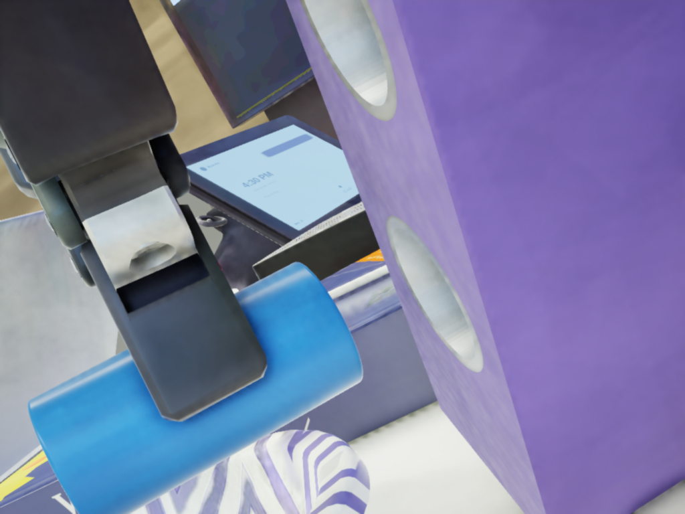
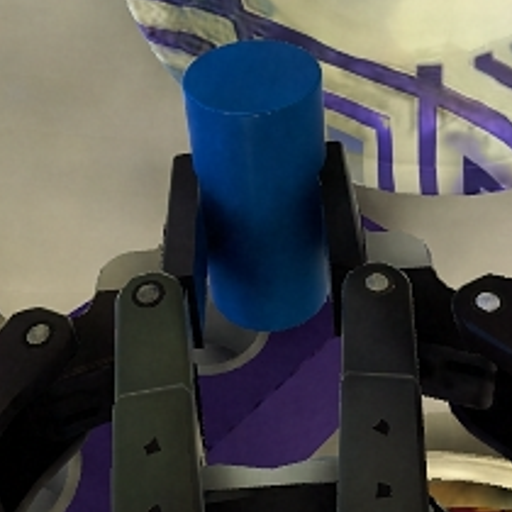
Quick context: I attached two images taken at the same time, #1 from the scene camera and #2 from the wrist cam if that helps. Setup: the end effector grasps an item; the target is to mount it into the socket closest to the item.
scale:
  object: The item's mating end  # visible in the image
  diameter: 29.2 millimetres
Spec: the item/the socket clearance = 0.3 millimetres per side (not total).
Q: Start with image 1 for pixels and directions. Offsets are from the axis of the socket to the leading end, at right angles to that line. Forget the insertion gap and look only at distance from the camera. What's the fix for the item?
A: Move it toward the camera.

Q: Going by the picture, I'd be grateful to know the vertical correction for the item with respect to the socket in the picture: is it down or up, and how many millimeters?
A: Down, 6 mm

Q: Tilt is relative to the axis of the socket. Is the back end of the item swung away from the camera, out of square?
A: No

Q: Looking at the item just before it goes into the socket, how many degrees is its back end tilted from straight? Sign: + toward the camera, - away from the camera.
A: +7°

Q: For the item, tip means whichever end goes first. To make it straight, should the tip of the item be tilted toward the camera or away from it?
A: The tip should be tilted 7° toward the camera.
